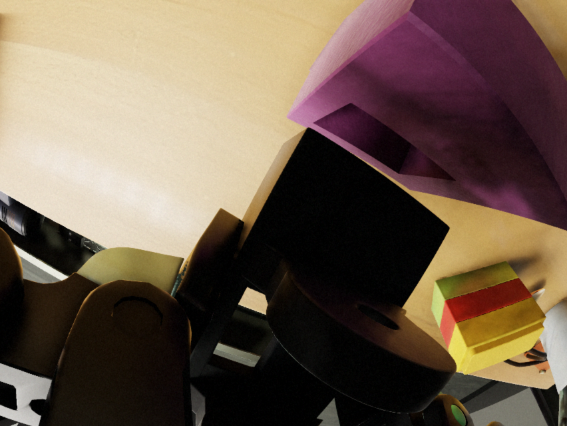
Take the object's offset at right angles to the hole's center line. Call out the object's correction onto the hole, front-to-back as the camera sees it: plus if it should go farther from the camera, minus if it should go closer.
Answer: +17.2 mm

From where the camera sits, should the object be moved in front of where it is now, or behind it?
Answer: behind

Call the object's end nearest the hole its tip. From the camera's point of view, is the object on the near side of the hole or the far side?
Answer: The near side.

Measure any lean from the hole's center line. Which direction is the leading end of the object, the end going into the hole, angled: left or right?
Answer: right

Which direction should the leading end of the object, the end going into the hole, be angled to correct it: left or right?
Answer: left
